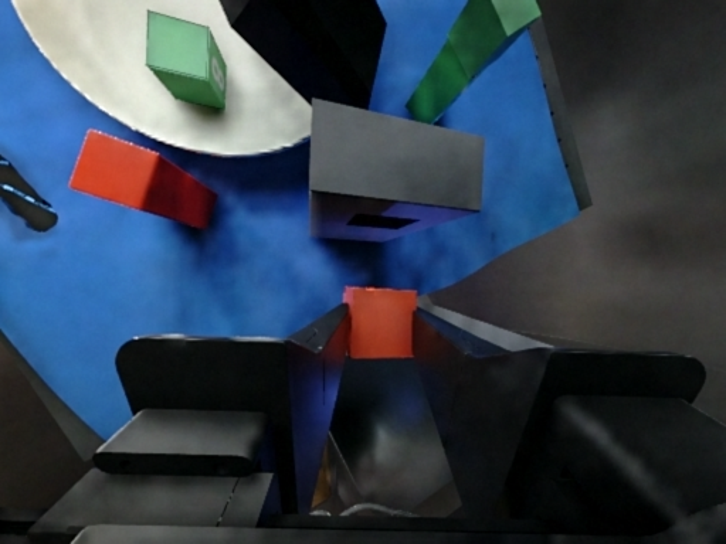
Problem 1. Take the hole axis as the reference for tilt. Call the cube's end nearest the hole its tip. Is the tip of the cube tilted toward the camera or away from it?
away
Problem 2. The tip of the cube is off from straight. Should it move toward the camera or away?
toward
